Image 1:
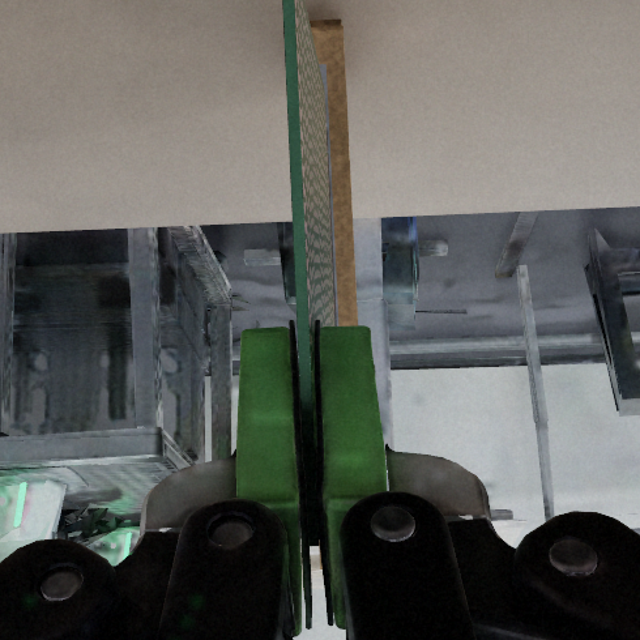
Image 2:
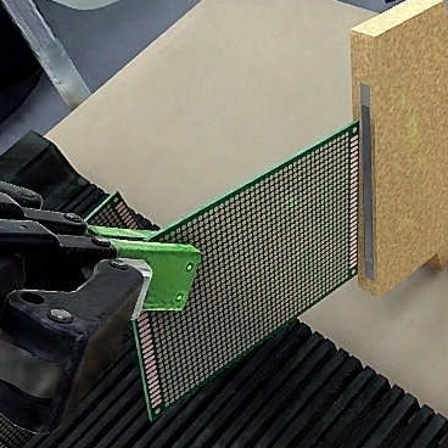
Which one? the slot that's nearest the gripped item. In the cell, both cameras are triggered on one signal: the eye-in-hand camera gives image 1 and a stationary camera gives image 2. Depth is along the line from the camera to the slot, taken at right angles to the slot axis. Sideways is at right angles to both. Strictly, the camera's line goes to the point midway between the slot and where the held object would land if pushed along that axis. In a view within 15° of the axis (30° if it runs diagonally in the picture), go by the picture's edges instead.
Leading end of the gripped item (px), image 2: [357, 200]
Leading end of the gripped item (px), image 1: [328, 254]
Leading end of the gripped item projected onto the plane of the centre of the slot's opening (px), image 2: [365, 195]
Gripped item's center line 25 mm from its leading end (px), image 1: [324, 253]
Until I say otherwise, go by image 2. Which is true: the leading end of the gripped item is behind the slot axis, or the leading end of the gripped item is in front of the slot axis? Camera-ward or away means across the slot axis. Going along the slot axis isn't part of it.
Behind
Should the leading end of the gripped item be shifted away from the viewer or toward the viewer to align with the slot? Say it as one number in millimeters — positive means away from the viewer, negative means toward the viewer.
-3.4
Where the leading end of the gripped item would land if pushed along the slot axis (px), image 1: [328, 255]
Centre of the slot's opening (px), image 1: [325, 271]
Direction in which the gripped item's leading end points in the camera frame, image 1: [0.07, -0.02, 1.00]
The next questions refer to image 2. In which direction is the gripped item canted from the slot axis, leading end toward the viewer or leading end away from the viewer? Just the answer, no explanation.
Away
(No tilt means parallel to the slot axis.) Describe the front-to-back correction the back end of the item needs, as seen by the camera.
Leaning away from the camera
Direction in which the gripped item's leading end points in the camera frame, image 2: [0.74, -0.40, 0.55]
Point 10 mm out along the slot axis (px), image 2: [351, 199]
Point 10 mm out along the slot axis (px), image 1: [325, 269]
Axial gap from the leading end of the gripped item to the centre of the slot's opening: 5.4 mm
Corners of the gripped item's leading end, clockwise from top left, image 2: [357, 119], [360, 120], [358, 273], [355, 272]
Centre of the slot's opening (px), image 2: [367, 188]
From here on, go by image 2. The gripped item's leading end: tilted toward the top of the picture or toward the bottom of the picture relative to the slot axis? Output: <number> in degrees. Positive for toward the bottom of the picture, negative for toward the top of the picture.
1
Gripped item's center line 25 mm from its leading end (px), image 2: [318, 225]
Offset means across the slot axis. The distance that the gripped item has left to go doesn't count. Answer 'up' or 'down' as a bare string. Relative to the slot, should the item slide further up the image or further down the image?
up
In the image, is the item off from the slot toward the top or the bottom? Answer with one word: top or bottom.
bottom
